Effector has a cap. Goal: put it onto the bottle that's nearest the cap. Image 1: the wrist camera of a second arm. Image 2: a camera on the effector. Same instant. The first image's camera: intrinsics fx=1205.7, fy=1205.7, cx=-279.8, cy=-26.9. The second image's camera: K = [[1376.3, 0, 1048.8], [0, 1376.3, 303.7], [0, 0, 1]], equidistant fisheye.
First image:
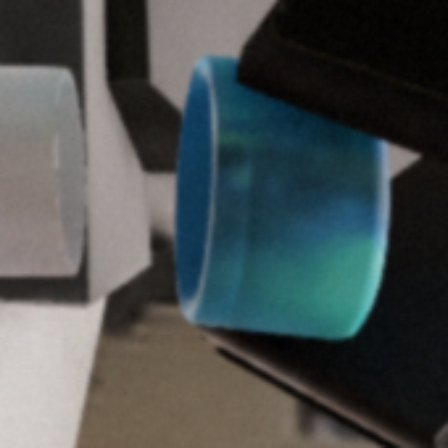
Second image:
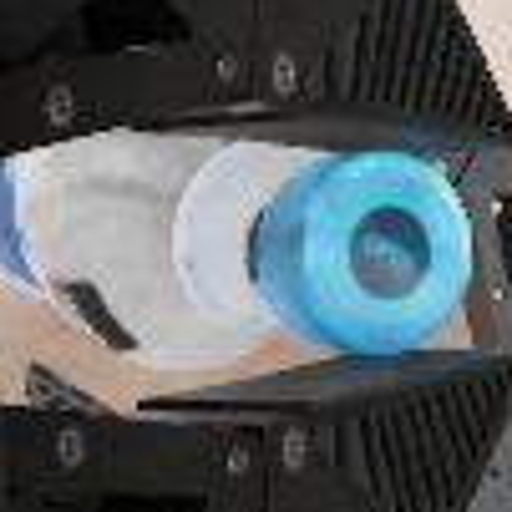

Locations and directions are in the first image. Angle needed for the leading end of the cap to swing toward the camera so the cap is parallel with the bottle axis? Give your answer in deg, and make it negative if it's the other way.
-11
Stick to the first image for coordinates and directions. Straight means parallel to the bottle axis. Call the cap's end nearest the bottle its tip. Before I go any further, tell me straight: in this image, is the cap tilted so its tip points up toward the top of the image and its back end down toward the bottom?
Yes
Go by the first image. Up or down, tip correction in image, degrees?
Down 6°
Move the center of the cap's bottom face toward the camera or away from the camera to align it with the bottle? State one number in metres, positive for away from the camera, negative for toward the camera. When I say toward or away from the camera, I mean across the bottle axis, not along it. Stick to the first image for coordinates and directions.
-0.0008
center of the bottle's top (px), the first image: [70, 170]
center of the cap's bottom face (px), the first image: [193, 186]
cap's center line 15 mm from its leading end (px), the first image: [333, 201]
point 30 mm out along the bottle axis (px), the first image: [348, 172]
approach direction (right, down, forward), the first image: [-0.91, 0.06, 0.41]
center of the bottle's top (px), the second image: [301, 249]
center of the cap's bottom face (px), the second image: [344, 253]
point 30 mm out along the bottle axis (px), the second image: [395, 285]
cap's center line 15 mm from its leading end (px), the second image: [384, 252]
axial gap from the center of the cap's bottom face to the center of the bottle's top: 0.0138 m
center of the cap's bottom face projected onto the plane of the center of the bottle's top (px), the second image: [303, 238]
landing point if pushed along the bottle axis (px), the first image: [72, 184]
